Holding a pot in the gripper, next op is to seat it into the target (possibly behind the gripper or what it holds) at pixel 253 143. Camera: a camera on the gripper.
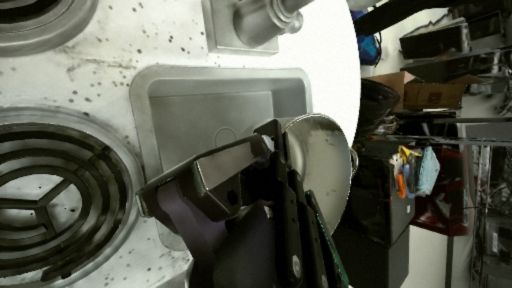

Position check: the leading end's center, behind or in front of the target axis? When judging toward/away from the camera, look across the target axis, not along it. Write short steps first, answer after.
Leading end at (265, 173), target at (253, 143)
Gap along the axis ≈ 41.8 mm
Pushed straight in, it lands at (242, 167)
Its miss has a component of 6.7 px toward the viewer
Scale that way ≈ 0.63 px/mm
Offset = 6.7 / 0.63 = 10.6 mm
So: in front

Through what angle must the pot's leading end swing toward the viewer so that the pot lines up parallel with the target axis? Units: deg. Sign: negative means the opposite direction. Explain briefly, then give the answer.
If it were straight, the pot would be seen about 43° from end-on
It's seen about 43° from end-on
Its tail end leans 43 - 43 = 0°
So: 0

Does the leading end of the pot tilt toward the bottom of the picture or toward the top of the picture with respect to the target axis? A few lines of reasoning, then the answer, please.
Leading end at (265, 173)
50 mm back along its center line: (301, 185)
If it were straight, that would be at (302, 183)
The difference has a component of 2.9 px toward the bottom of the picture
At about 1.12 px/mm, that's 2.9 / 1.12 = 2.6 mm
Its tail end leans asin(2.6 / 50) = 3° that way, so its leading end points toward the top of the picture
So: up

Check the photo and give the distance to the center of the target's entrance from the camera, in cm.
27.6 cm

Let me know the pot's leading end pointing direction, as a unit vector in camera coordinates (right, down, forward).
[-0.61, -0.12, 0.78]
